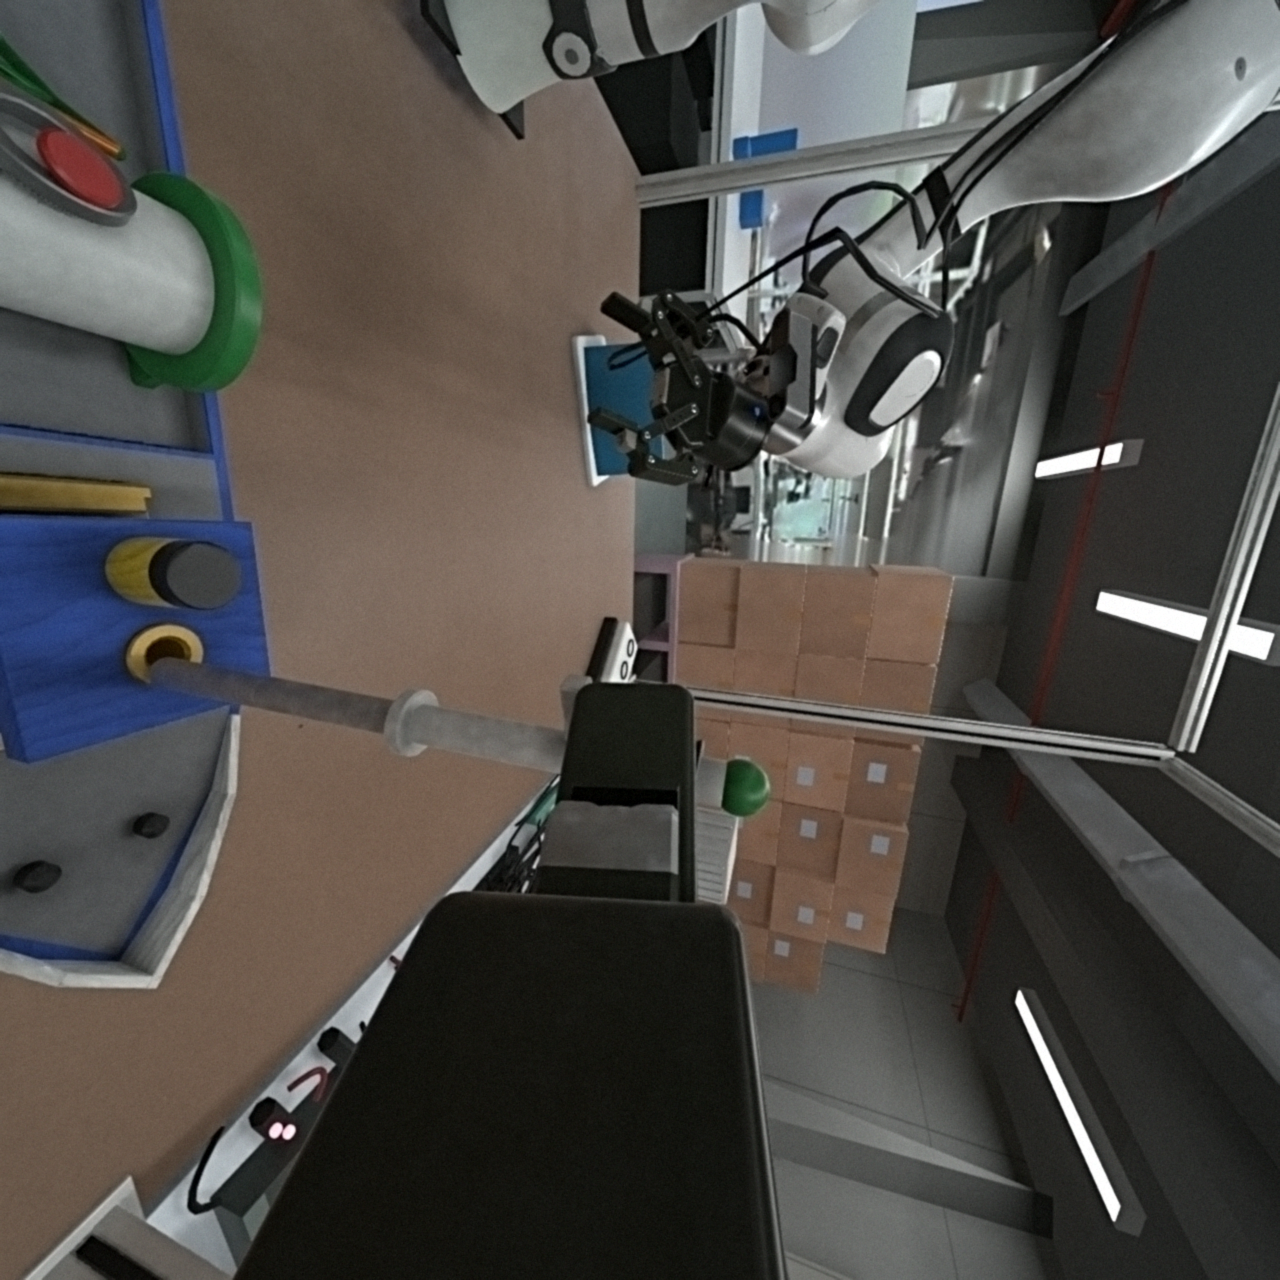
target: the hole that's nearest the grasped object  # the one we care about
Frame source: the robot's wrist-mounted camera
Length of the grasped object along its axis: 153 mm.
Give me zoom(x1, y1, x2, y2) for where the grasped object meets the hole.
zoom(100, 580, 250, 730)
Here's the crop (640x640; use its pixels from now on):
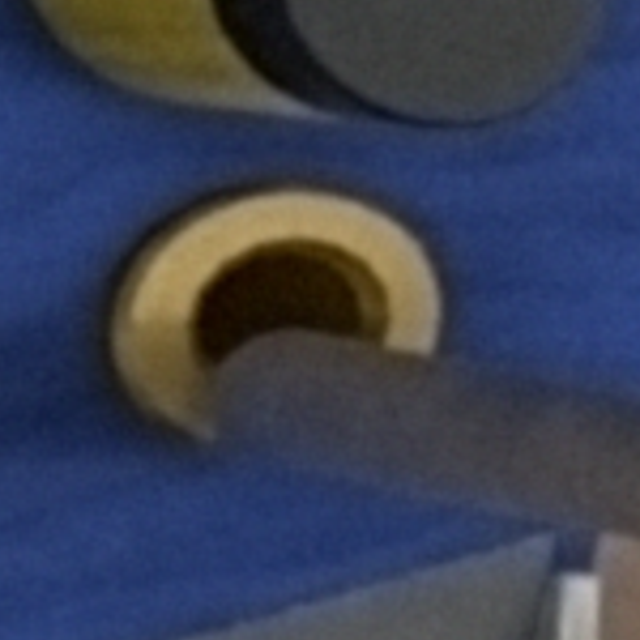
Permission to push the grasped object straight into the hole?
Not yet. Tilt the grasped object's tail end 5 deg toward the viewer, pivoting on its leading end. Move the grasped object 4 mm toward the top of the picture and 2 mm away from the viewer. Then guide it straight in.
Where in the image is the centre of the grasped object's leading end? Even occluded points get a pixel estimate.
(261, 390)
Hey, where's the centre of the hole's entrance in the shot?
(292, 322)
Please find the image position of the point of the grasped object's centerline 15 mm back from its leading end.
(458, 430)
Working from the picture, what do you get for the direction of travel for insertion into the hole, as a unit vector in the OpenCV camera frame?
[-0.95, -0.10, 0.28]
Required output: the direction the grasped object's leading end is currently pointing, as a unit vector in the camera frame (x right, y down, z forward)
[-0.97, -0.14, 0.21]
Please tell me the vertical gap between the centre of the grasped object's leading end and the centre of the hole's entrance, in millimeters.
2
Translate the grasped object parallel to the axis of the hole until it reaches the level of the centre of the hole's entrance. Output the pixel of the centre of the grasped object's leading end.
(235, 386)
